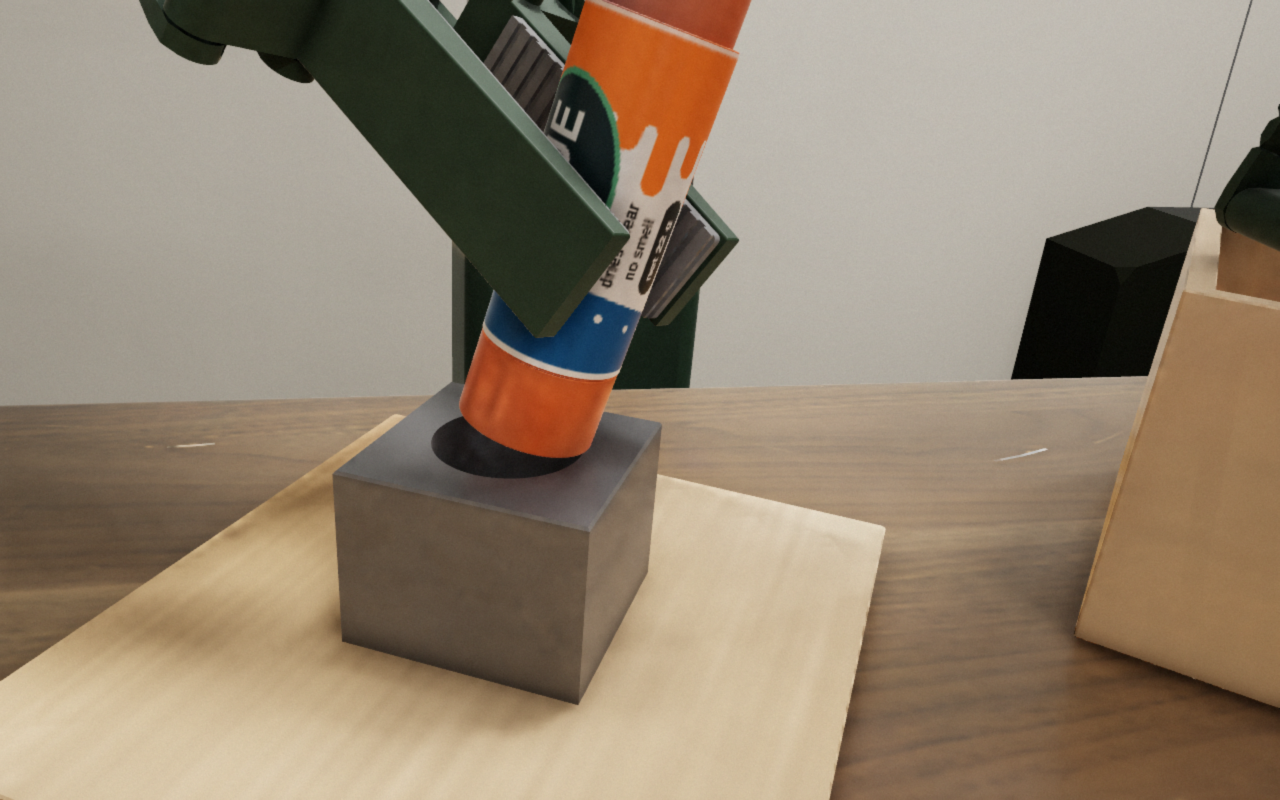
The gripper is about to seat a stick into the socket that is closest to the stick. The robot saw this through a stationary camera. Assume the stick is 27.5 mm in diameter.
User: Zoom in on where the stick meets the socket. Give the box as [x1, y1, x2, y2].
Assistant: [220, 0, 1010, 790]
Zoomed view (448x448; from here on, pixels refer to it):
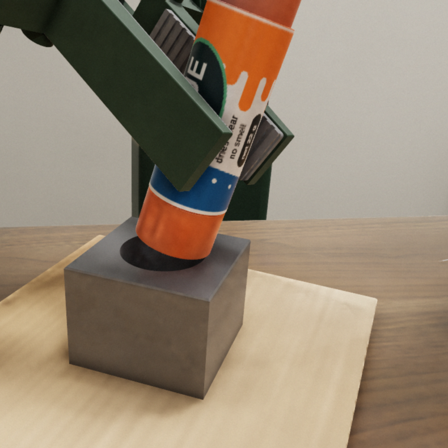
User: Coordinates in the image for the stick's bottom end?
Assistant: [173, 239]
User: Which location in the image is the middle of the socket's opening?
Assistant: [163, 250]
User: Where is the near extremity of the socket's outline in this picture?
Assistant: [162, 271]
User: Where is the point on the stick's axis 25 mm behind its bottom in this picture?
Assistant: [196, 174]
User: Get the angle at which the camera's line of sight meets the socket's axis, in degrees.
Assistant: 63.4
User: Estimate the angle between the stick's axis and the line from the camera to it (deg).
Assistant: 65.9
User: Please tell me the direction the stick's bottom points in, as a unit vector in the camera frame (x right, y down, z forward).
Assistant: [-0.34, 0.87, 0.35]
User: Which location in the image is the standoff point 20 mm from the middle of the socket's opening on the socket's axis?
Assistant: [165, 198]
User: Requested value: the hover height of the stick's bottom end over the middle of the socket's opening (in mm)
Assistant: 5.5
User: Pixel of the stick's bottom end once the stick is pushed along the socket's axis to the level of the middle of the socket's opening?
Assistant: [172, 253]
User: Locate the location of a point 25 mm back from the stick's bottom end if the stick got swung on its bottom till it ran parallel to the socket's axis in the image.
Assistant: [175, 171]
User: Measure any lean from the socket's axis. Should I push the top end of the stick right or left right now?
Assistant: Left
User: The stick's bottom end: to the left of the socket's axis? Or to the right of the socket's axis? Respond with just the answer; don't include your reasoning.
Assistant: Right
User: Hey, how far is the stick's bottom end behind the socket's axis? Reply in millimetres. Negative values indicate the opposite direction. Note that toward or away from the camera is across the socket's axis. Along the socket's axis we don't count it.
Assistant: -2.3
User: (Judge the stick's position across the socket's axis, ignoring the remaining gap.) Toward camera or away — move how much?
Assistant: 2.3 mm away from the camera.
